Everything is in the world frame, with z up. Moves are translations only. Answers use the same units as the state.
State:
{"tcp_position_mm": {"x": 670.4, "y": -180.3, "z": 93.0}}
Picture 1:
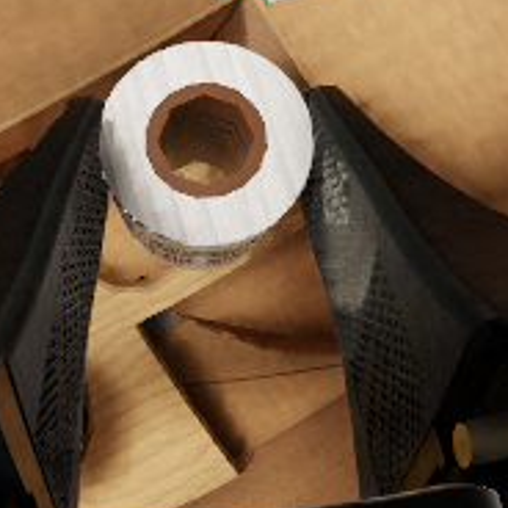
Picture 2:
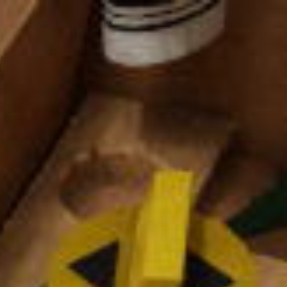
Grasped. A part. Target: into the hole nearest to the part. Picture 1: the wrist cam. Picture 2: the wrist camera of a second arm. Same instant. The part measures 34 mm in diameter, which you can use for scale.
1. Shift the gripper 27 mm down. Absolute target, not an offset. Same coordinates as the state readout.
{"x": 670.4, "y": -180.3, "z": 66.0}
